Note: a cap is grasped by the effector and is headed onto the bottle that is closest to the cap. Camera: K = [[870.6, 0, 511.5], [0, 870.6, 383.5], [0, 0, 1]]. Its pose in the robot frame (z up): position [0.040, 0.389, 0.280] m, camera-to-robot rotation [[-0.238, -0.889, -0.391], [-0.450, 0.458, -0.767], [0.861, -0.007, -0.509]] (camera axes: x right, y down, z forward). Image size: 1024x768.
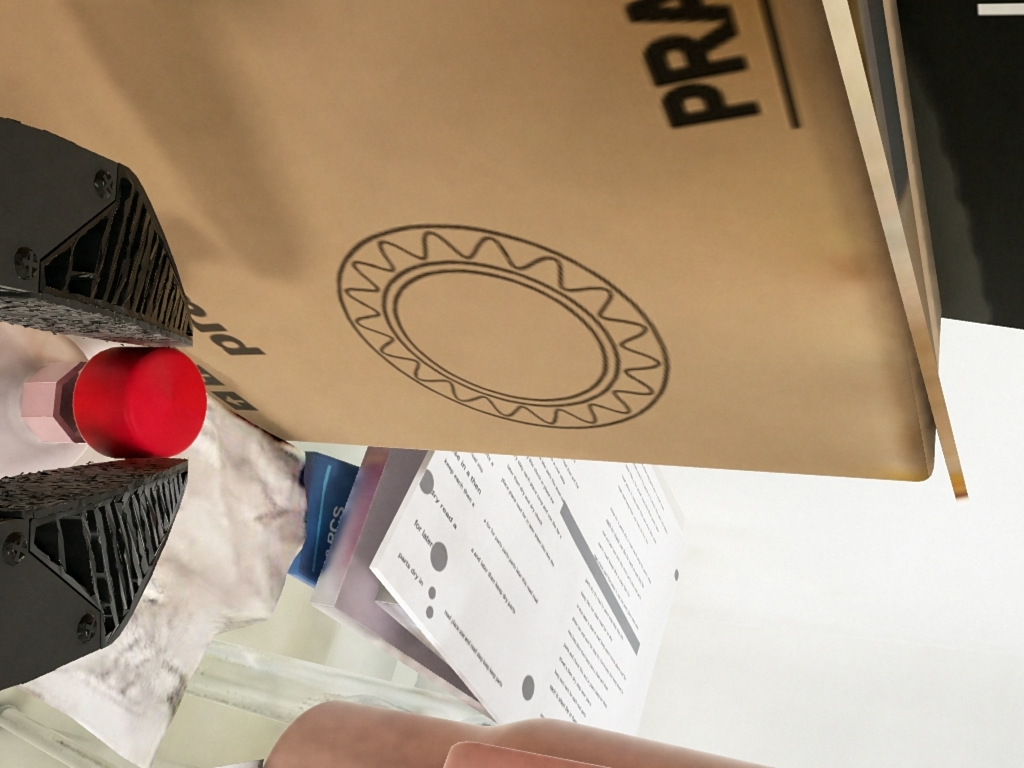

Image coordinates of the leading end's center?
(115, 402)
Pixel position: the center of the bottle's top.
(93, 402)
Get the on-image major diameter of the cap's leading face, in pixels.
111 px
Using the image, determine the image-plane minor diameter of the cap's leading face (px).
88 px
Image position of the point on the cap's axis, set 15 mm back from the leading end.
(170, 402)
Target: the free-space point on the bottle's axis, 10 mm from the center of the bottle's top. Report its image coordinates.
(122, 402)
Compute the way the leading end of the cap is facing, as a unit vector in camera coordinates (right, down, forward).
[-0.93, 0.01, 0.37]
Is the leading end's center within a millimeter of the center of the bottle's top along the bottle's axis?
no
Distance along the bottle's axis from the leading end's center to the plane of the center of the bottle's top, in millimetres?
7 mm
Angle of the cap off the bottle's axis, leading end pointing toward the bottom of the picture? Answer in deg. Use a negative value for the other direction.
0.5
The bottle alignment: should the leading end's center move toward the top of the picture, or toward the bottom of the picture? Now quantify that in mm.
0 mm
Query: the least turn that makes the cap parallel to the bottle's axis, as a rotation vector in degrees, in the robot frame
[-8, 4, 0]
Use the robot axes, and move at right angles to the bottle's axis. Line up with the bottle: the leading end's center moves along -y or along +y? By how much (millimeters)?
0 mm
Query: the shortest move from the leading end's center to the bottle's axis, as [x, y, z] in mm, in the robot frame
[0.1, 0.3, 0.0]
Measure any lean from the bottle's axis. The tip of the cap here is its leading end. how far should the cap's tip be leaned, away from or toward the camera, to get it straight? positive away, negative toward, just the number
+8.8°
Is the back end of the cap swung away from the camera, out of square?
Yes
